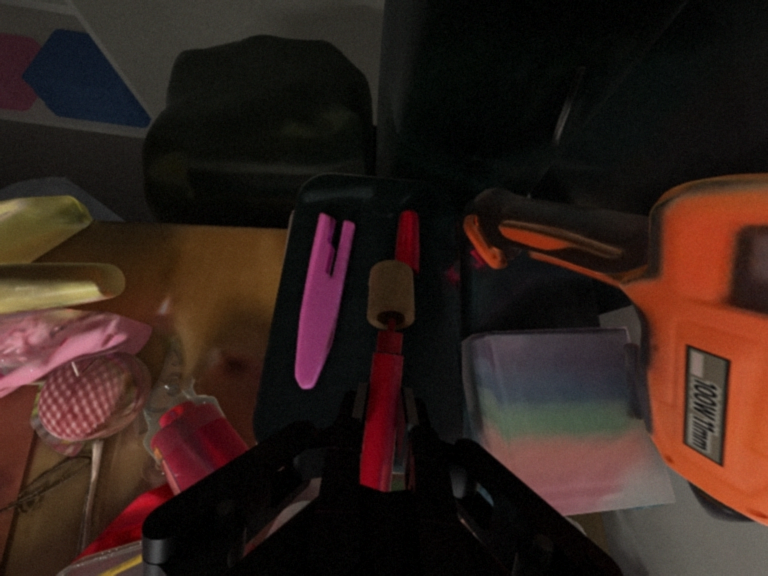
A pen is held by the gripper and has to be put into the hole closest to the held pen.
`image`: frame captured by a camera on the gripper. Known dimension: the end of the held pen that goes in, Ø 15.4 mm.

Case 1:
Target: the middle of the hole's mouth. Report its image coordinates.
(390, 318)
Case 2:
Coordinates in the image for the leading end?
(392, 318)
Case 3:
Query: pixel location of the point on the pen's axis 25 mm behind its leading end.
(387, 359)
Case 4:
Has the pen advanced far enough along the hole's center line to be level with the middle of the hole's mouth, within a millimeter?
Yes
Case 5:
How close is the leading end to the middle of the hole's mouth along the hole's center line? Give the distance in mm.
0.9 mm
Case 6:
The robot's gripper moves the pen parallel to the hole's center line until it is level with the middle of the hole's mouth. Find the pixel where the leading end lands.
(392, 317)
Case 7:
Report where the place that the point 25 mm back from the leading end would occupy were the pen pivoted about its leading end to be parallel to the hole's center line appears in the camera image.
(391, 355)
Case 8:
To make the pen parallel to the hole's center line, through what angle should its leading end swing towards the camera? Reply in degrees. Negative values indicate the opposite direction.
-25.0
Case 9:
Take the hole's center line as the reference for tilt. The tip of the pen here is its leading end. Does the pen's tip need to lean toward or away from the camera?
It needs to lean away from the camera.
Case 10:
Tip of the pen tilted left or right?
Right
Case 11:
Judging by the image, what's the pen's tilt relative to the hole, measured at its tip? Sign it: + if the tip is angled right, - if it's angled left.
5.0°
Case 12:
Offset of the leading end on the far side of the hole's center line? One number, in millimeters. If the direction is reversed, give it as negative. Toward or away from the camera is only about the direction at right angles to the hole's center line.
-1.7
